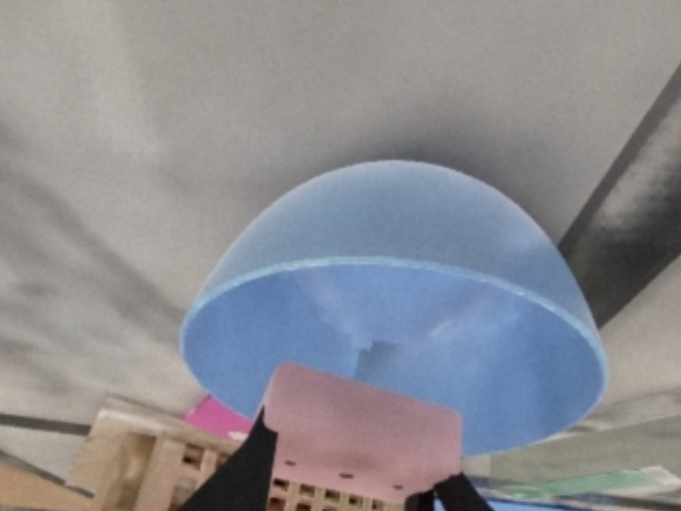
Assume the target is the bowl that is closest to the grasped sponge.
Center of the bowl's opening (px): [386, 397]
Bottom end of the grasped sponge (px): [354, 409]
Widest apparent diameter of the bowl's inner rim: 417 px
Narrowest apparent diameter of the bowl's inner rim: 189 px
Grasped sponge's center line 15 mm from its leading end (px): [349, 449]
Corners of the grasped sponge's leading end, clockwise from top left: [282, 355], [462, 408], [405, 448], [257, 411]
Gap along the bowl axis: 10 mm
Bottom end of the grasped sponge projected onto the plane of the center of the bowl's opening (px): [357, 385]
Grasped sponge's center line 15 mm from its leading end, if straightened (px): [349, 450]
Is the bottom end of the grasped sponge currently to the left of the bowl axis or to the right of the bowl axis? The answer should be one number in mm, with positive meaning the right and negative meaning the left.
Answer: -11
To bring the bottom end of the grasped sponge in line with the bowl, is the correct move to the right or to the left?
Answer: Right
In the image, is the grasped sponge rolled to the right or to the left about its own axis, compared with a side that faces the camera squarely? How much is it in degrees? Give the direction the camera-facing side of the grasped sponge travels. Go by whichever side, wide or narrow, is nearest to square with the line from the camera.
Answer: 17.4 degrees right
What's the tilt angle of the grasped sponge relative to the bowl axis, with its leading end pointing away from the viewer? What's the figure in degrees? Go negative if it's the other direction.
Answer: 3.5
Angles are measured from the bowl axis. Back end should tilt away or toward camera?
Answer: away
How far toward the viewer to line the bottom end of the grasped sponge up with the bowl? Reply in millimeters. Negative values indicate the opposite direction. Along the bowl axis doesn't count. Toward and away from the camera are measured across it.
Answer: -7
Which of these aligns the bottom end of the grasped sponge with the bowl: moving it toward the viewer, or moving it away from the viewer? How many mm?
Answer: 7 mm away
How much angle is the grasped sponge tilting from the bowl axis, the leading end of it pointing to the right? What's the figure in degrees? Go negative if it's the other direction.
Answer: -0.2
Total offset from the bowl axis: 13 mm
